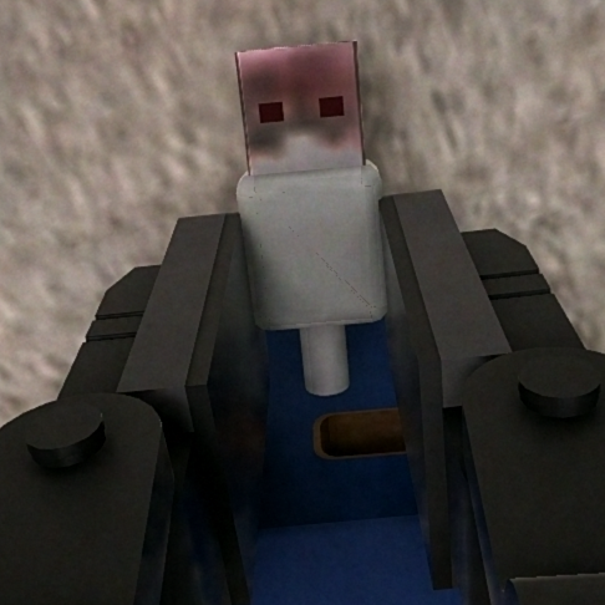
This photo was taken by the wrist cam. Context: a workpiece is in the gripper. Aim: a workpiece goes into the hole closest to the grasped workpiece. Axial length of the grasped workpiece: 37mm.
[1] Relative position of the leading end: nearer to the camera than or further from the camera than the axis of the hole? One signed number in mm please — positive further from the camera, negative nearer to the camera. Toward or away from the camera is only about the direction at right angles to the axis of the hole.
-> +1.6
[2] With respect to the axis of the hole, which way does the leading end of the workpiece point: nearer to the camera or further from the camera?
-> nearer
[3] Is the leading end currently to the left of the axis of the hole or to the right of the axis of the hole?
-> left
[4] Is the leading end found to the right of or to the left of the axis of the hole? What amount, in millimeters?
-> left, 6.5 mm
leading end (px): (327, 388)
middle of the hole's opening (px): (389, 430)
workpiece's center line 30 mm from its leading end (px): (302, 116)
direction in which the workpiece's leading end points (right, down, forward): [0.09, 0.94, 0.33]
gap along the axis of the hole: 5.4 mm
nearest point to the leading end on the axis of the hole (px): (386, 392)
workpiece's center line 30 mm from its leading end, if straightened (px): (301, 131)
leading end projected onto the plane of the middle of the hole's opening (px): (331, 426)
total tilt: 13 degrees
